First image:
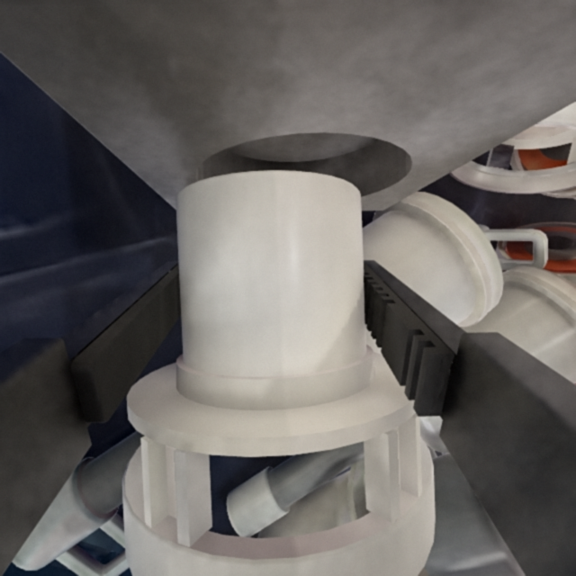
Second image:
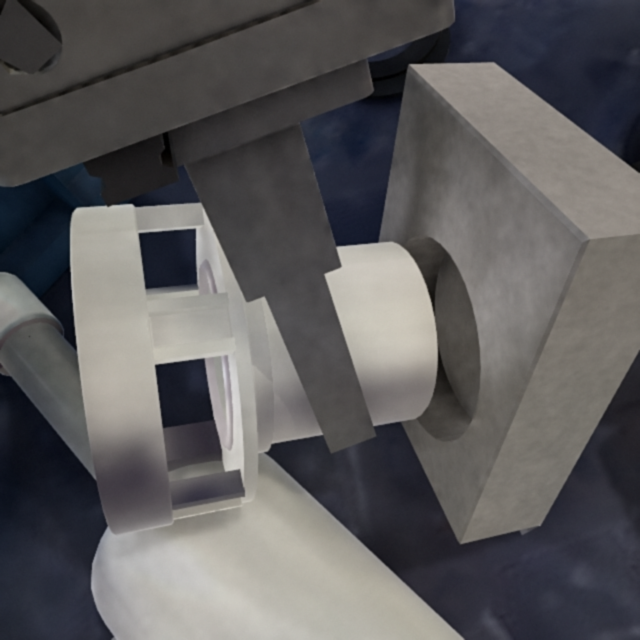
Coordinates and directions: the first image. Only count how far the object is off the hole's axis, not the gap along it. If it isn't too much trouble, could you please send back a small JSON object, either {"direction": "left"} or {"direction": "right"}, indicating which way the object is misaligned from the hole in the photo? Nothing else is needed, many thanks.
{"direction": "left"}
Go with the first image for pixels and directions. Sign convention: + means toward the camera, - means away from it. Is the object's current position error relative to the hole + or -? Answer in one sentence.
The error is -.
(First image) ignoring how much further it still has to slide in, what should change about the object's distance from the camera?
make it closer
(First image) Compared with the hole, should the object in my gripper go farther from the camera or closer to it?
It should go closer to the camera.
